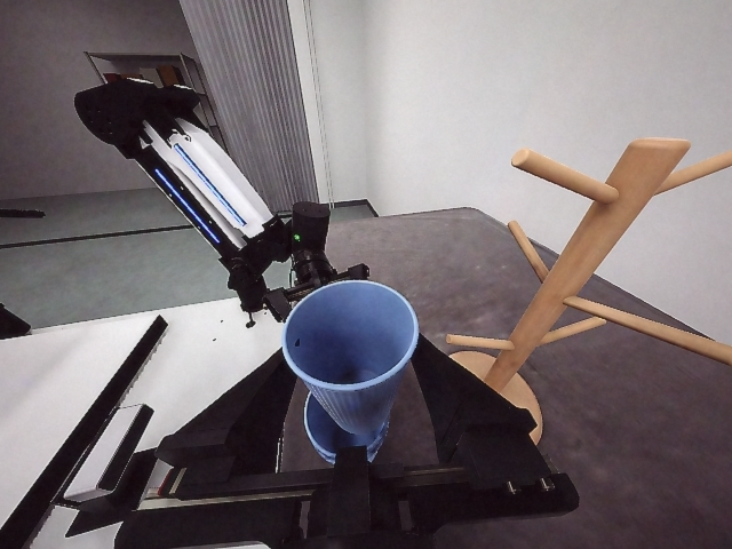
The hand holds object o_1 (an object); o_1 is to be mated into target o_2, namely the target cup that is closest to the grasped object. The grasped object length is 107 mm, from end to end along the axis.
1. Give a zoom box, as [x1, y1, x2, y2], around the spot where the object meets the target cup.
[260, 270, 520, 530]
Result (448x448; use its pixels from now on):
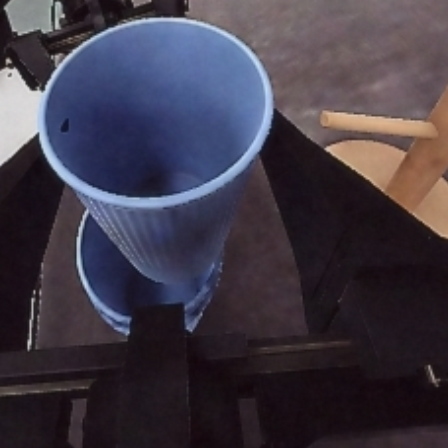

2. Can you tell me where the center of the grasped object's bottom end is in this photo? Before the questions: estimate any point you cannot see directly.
(173, 222)

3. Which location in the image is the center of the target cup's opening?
(151, 230)

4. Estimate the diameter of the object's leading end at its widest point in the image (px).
113

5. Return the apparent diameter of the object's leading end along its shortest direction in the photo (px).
103

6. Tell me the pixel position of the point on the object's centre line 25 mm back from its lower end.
(170, 199)

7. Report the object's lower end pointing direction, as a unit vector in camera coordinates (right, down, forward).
[0.05, 0.80, 0.60]

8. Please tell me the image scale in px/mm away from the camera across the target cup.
1.9

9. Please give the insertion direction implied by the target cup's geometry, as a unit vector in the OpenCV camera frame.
[0.03, 0.80, 0.60]

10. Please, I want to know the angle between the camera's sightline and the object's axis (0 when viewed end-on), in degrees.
23.1

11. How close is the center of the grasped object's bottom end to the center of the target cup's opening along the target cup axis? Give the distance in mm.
Can't tell exactly at this size: about 9 to 34 mm. A closer look would settle it.

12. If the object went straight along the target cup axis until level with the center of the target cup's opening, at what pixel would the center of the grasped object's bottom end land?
(175, 233)

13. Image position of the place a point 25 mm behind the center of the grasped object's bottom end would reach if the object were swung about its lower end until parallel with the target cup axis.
(171, 199)

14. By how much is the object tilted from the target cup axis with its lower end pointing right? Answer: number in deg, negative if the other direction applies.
0.9

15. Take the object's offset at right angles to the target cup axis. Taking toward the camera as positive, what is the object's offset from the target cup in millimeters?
4 mm

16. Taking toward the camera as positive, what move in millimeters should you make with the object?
-4 mm

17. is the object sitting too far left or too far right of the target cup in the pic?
too far right
